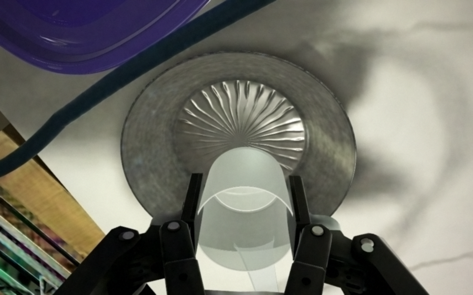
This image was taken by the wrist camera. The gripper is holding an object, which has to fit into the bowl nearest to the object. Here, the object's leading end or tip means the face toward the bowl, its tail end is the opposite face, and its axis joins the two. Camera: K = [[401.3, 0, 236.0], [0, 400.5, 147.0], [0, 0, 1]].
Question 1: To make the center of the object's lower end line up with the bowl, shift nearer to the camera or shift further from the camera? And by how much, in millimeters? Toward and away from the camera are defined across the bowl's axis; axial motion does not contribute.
nearer, 6 mm
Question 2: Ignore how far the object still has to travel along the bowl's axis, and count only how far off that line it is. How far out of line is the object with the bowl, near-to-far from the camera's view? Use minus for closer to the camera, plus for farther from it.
+6 mm
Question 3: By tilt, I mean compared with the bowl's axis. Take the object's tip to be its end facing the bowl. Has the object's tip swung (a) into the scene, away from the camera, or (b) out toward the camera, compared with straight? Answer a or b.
a
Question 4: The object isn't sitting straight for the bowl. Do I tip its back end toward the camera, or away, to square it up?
Away
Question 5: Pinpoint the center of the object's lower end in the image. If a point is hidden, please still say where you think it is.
[246, 180]
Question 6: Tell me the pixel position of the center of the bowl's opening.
[236, 166]
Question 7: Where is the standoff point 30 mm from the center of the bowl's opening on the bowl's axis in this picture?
[233, 198]
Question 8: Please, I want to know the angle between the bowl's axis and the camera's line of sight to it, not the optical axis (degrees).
33°
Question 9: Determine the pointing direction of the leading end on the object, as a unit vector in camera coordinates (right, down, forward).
[0.03, -0.40, 0.92]
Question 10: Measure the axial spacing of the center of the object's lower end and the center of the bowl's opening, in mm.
5 mm
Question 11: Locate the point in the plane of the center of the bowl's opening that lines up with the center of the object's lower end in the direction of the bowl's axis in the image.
[246, 175]
